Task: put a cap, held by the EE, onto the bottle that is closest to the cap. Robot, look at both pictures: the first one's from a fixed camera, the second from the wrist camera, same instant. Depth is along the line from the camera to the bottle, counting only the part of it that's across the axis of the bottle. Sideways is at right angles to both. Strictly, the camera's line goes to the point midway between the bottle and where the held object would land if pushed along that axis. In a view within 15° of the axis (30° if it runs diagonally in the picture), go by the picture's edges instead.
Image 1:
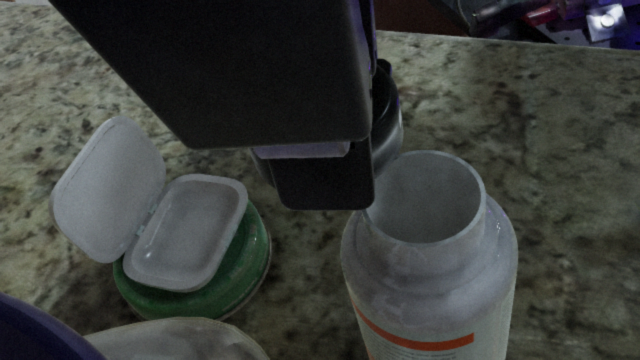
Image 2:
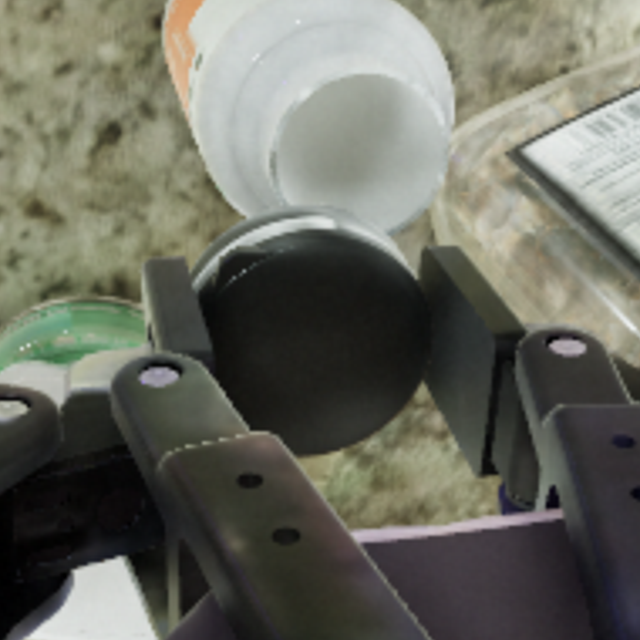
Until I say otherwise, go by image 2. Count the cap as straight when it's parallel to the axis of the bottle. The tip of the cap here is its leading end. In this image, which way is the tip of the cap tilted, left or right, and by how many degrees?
Right, 2.4 degrees

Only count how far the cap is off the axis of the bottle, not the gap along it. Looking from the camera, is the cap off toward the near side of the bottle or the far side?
Far side

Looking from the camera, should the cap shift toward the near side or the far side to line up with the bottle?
Near side

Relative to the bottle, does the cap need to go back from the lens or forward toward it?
Forward toward the lens, 14 mm.

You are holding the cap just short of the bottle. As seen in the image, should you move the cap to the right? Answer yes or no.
Yes

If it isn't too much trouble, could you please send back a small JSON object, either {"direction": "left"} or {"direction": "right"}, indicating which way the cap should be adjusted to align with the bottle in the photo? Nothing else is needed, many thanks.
{"direction": "right"}

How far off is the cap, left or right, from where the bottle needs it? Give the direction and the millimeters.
22 mm left
